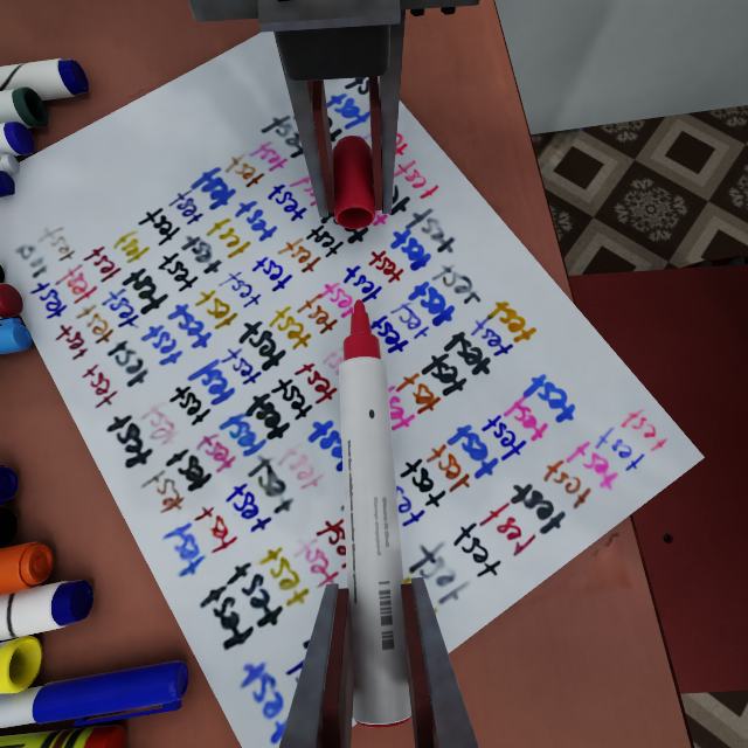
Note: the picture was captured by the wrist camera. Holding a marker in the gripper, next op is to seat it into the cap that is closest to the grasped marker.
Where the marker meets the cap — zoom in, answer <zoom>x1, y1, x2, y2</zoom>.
<zoom>260, 150, 510, 400</zoom>
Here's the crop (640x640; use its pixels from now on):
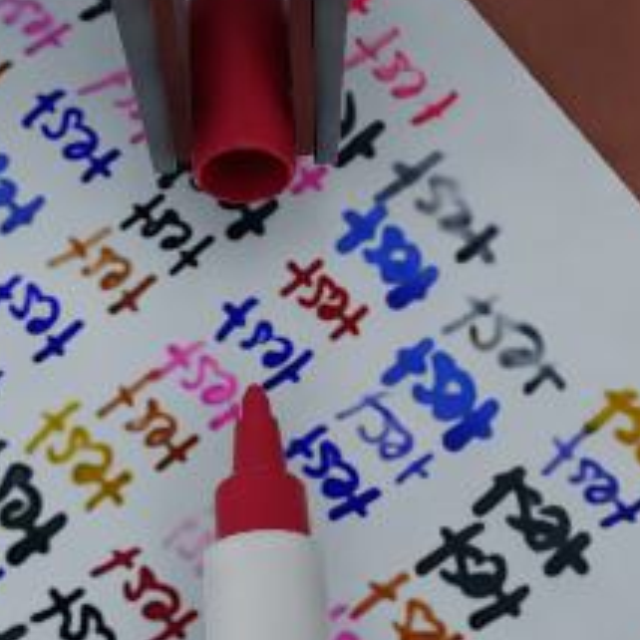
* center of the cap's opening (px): (244, 175)
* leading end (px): (254, 383)
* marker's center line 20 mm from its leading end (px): (261, 508)
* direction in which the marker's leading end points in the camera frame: [-0.06, -0.93, 0.37]
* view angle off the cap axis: 57°

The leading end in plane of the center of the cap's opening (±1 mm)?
no
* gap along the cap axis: 36.6 mm
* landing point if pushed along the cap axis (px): (243, 159)
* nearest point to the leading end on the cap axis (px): (254, 394)

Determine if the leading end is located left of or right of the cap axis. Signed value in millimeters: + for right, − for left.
0.0

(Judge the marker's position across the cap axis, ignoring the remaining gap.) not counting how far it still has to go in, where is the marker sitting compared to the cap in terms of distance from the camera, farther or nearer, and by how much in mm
nearer, 4.2 mm

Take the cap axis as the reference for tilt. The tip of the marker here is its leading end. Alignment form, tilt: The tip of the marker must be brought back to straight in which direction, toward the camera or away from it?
The tip must be brought back 8° toward the camera.

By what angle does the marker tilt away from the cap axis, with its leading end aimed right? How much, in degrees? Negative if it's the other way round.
-1
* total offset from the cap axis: 4.2 mm
